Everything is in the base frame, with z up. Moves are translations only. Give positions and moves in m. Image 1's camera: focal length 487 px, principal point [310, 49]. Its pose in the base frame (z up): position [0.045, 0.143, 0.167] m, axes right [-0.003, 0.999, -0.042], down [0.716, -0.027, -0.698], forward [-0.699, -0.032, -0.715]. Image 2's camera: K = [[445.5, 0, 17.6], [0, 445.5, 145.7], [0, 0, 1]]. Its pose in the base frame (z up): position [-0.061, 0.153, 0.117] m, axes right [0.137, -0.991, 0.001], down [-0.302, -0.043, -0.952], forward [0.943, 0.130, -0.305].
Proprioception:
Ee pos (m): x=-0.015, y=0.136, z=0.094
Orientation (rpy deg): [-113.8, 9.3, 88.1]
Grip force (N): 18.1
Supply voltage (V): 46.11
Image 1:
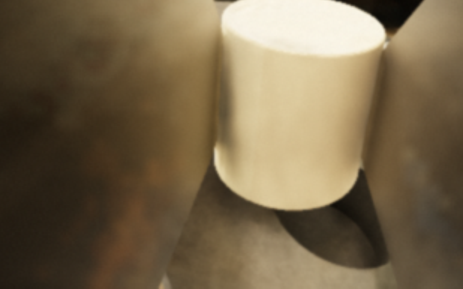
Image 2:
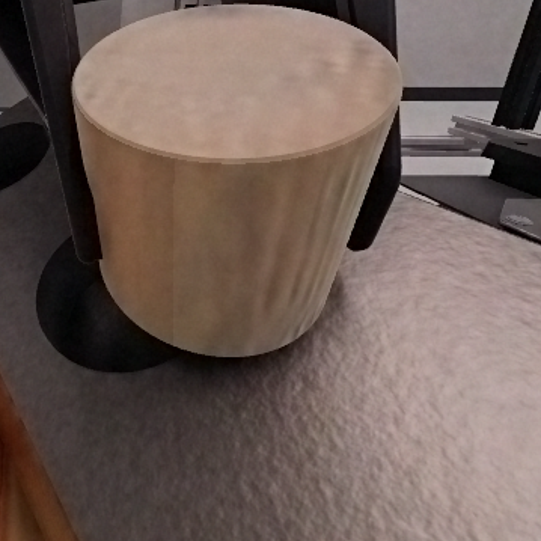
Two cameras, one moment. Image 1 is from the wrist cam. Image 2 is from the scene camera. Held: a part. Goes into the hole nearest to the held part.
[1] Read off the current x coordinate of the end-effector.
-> -0.015

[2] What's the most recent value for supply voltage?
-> 46.11 V

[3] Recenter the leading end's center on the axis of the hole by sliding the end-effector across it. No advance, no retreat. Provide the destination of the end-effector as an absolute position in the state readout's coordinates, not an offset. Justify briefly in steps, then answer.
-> Now at x=-0.015, y=0.136, z=0.094
Move by x=0.004, y=0.012, z=-0.004
x: -0.015 + 0.004 = -0.011
y: 0.136 + 0.012 = 0.148
z: 0.094 - 0.004 = 0.090
Answer: x=-0.011, y=0.148, z=0.090
